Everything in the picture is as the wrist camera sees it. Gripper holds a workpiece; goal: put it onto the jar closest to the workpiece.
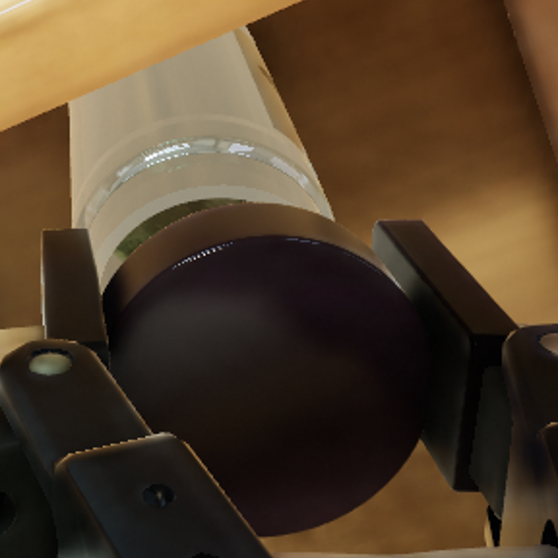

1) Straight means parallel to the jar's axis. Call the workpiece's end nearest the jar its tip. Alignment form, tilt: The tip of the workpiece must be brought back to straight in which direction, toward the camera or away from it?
The tip must be brought back 6.5° toward the camera.
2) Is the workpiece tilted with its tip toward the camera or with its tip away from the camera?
It's tilted 6.5° with its tip away from the camera.
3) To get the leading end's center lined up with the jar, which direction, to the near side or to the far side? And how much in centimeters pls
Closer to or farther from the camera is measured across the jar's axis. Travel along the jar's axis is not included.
0.2 cm to the near side
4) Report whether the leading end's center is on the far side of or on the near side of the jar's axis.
Far side
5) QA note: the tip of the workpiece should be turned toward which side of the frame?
Right
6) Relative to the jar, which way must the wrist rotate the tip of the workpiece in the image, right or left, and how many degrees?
Right, 4.2 degrees
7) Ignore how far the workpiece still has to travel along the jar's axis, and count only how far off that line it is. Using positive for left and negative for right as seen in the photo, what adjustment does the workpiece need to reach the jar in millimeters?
+3 mm
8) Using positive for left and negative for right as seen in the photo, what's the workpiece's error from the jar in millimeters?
-3 mm
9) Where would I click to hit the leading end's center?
x=246, y=349
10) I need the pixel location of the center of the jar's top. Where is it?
x=213, y=300
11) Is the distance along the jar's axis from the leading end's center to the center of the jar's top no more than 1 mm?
No
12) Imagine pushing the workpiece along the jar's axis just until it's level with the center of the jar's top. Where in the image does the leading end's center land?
x=236, y=305
